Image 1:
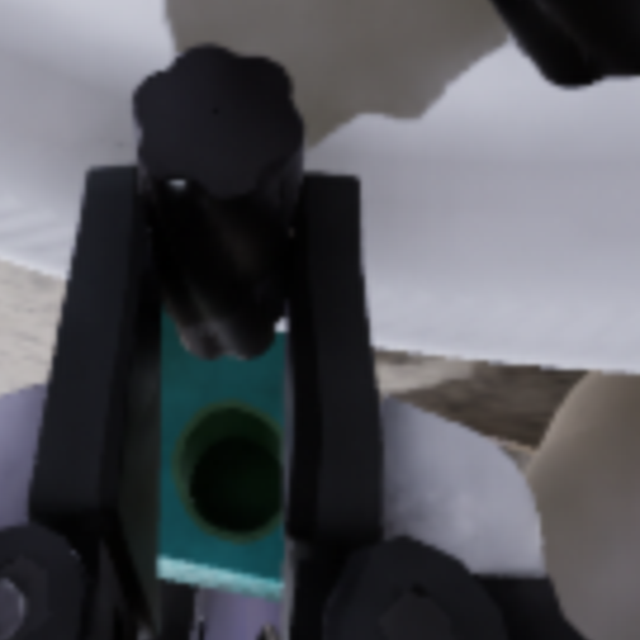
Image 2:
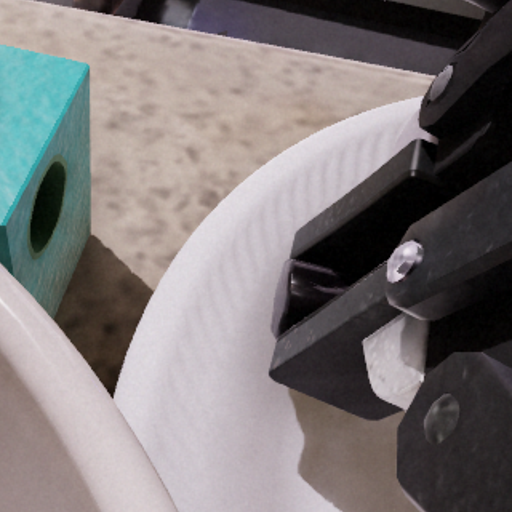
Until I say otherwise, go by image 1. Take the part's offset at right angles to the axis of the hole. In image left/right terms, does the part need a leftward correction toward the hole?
Yes
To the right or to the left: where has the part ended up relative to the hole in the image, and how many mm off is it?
To the right, 0.9 mm
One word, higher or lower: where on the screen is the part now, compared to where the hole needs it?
higher
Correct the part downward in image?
Yes
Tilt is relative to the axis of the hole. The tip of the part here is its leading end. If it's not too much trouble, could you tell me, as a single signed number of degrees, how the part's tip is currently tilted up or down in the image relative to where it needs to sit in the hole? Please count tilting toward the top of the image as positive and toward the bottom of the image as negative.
-2°
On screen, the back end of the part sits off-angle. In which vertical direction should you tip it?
Down
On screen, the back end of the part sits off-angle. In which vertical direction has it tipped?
Up
